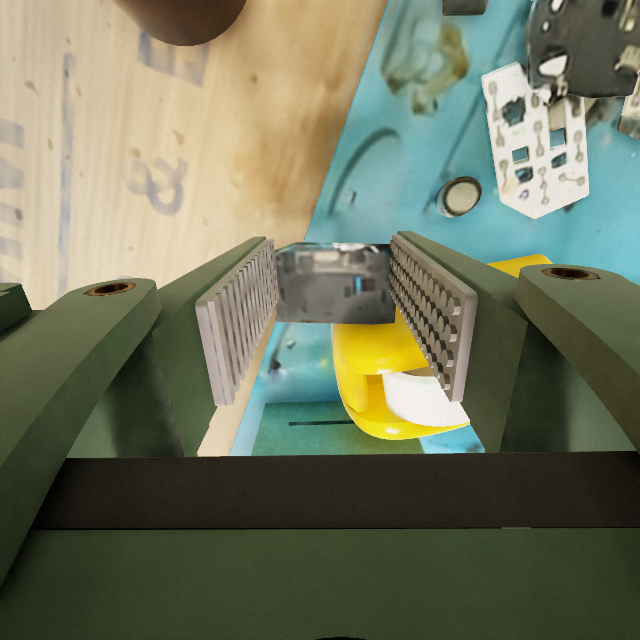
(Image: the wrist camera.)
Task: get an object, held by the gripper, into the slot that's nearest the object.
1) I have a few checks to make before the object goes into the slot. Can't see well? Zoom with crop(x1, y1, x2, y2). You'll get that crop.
crop(140, 150, 500, 510)
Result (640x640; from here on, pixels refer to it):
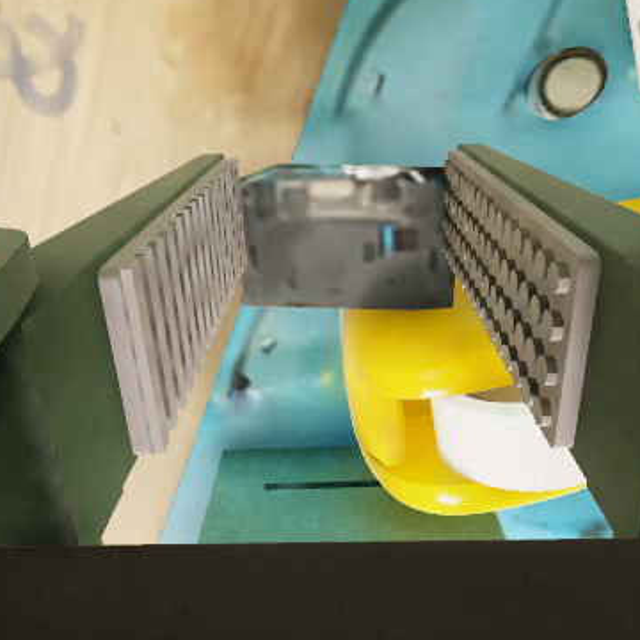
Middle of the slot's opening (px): [349, 484]
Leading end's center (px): [344, 307]
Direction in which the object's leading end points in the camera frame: [0.05, 0.86, 0.51]
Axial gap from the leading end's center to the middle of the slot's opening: 58.7 mm
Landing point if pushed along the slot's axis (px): [351, 514]
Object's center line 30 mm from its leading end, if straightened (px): [340, 174]
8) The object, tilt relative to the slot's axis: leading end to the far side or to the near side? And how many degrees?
Far side, 9.3°
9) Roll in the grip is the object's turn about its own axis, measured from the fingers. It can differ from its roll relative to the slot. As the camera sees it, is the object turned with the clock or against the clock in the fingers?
with
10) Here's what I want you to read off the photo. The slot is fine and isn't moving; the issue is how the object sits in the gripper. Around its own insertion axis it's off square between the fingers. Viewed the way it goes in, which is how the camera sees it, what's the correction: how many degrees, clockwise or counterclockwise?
6.2 degrees counterclockwise
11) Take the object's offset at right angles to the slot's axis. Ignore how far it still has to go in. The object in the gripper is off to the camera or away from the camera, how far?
To the camera, 11.9 mm.
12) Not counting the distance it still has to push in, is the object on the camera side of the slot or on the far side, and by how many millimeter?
On the camera side, 11.9 mm.
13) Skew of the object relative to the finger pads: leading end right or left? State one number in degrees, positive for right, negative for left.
0.5
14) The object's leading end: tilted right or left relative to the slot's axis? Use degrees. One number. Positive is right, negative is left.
0.3
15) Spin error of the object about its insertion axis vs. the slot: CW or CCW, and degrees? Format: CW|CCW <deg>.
CW 7.1
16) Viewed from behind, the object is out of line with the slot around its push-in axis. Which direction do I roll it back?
Counterclockwise
